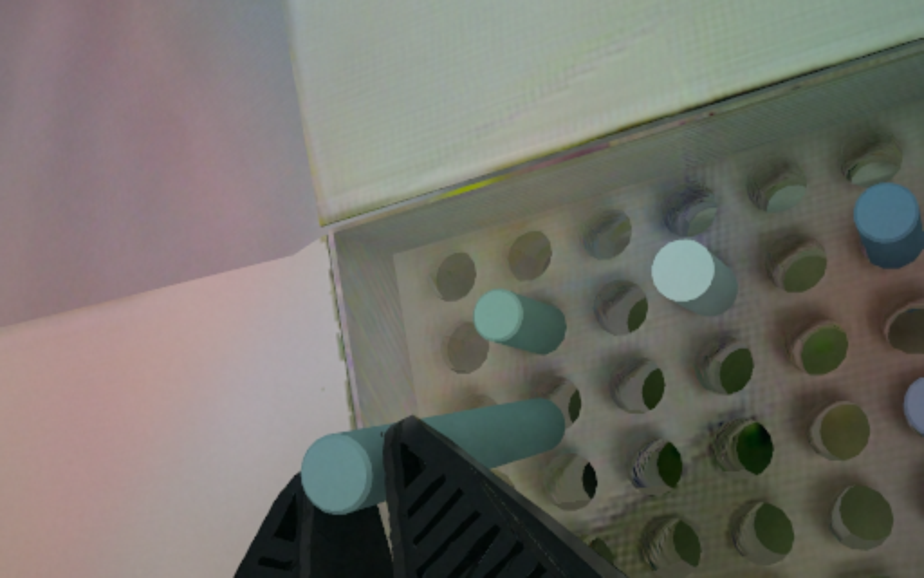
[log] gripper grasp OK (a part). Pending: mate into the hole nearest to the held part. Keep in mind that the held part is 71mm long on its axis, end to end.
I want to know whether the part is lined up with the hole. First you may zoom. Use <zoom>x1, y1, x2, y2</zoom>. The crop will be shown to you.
<zoom>400, 350, 600, 550</zoom>
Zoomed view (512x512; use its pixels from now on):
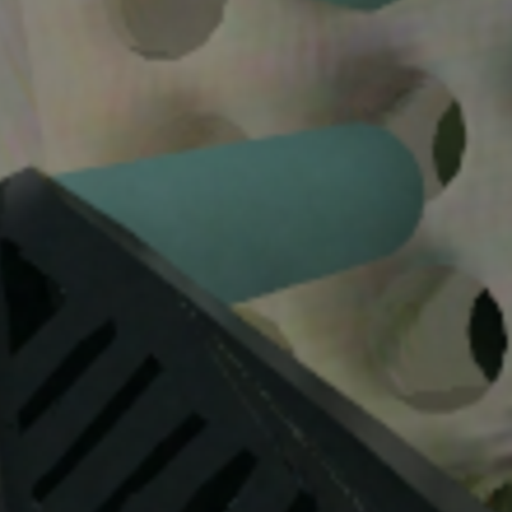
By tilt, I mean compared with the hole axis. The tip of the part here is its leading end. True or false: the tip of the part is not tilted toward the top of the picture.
False
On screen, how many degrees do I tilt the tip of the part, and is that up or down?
5°, down
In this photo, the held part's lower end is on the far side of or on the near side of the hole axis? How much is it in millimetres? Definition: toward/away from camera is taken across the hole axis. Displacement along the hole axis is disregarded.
2.0 mm to the far side
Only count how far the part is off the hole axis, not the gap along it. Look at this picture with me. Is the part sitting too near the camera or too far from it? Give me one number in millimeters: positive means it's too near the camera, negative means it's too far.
-2.0 mm
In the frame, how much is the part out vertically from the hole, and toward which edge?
3.6 mm, toward the bottom edge
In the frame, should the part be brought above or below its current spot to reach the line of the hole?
Above
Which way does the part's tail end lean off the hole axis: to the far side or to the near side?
Near side
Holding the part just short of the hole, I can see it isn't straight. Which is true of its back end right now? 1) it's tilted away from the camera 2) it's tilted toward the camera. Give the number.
2
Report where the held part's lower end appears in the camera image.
[357, 192]
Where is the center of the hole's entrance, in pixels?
[397, 137]
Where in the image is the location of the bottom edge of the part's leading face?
[352, 262]
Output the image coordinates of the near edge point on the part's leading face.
[425, 199]
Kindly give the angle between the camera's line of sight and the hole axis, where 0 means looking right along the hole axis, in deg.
19
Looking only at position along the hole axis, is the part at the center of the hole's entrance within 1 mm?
Yes
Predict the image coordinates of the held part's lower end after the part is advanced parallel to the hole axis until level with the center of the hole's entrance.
[361, 192]
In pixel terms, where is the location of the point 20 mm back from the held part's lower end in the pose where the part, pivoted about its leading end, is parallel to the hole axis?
[232, 182]
